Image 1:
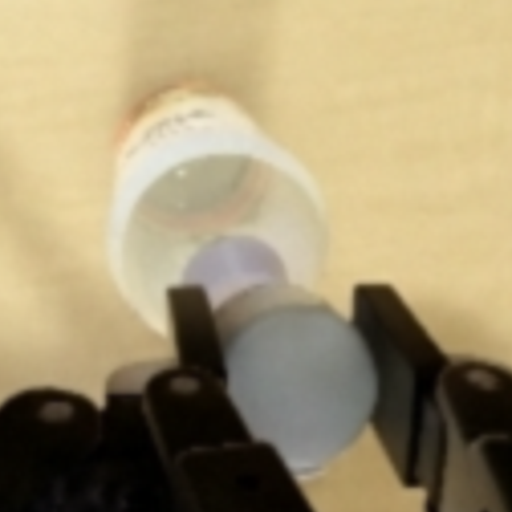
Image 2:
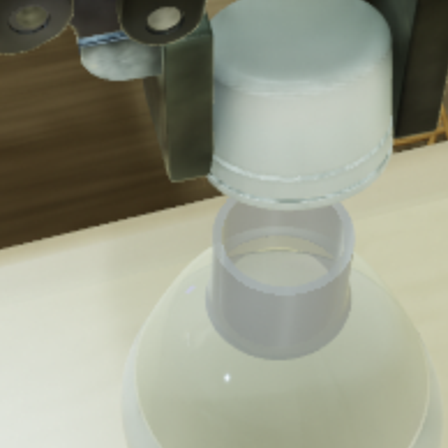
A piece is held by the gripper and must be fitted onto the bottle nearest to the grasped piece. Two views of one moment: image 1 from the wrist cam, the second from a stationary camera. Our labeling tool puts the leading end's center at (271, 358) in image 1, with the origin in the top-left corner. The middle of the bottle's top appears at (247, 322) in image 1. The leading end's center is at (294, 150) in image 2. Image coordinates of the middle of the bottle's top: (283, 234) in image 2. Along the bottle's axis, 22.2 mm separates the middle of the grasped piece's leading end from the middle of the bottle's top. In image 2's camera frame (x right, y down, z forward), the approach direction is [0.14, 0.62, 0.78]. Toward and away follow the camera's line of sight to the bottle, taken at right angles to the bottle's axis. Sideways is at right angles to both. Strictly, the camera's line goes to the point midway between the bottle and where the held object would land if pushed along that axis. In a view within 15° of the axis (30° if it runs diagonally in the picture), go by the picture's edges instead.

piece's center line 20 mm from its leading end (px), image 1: (291, 378)
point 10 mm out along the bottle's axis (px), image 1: (254, 340)
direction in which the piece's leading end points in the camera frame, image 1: [-0.06, -0.01, 1.00]
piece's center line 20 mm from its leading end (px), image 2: (289, 50)
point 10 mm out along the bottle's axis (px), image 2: (284, 201)
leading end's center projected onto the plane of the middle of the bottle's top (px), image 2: (291, 225)
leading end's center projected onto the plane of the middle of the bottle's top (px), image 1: (255, 316)
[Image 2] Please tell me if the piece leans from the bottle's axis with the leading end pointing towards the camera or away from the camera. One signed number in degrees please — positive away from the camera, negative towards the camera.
-14
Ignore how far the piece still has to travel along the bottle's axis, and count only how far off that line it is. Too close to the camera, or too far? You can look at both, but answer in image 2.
Too far.
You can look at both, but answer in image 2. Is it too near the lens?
No
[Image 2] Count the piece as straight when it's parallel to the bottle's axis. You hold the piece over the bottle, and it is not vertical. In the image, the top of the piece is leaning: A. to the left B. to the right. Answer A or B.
A
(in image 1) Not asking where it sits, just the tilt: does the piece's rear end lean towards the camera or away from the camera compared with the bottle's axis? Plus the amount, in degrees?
towards, 13 degrees
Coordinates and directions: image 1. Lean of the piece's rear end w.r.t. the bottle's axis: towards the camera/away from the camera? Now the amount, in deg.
towards, 13 degrees
